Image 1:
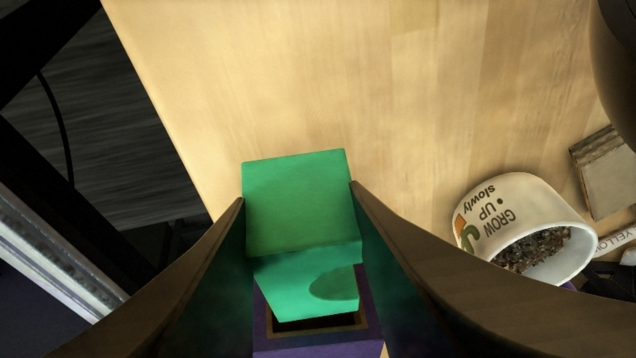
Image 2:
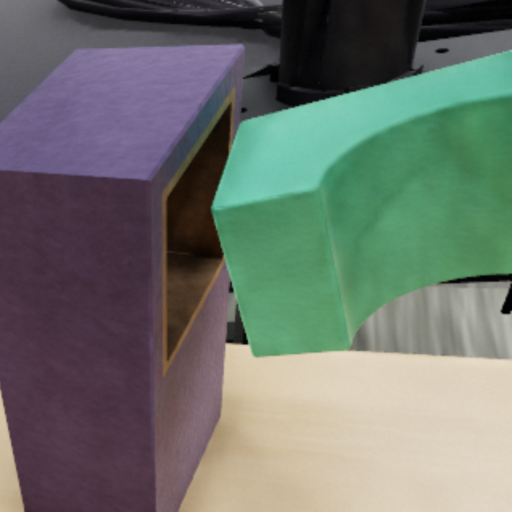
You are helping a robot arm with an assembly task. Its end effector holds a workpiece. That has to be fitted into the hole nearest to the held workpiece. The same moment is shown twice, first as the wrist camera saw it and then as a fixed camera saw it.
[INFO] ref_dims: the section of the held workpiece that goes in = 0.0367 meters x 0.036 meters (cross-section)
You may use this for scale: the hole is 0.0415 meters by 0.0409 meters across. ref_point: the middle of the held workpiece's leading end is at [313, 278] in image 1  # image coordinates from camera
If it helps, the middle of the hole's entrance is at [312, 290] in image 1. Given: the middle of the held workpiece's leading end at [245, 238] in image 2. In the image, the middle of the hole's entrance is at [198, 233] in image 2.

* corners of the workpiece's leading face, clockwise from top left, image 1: [273, 250], [344, 239], [358, 310], [278, 323]
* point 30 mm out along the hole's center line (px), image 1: [314, 251]
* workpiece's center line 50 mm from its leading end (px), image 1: [305, 232]
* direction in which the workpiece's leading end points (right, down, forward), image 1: [0.06, 0.56, 0.82]
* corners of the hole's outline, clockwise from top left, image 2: [231, 100], [222, 259], [166, 363], [166, 198]
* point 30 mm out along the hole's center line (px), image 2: [357, 249]
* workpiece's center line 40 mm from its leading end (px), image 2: [489, 196]
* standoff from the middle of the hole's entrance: 9.5 mm
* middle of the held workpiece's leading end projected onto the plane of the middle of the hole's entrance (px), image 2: [198, 233]
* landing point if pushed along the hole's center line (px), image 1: [313, 290]
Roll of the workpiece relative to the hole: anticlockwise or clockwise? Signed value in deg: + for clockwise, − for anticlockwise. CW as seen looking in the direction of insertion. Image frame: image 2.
0
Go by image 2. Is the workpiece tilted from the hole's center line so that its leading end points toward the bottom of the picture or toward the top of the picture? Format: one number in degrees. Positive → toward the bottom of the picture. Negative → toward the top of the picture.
17
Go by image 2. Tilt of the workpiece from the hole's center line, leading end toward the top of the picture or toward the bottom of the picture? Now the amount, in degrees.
down, 17°
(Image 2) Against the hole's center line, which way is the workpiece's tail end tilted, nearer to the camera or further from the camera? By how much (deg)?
nearer, 2°
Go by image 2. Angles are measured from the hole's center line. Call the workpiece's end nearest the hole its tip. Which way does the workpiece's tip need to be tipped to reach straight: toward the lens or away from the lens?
Toward the lens, by 2°.
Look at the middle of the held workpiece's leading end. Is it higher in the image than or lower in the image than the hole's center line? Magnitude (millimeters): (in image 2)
0.0 mm
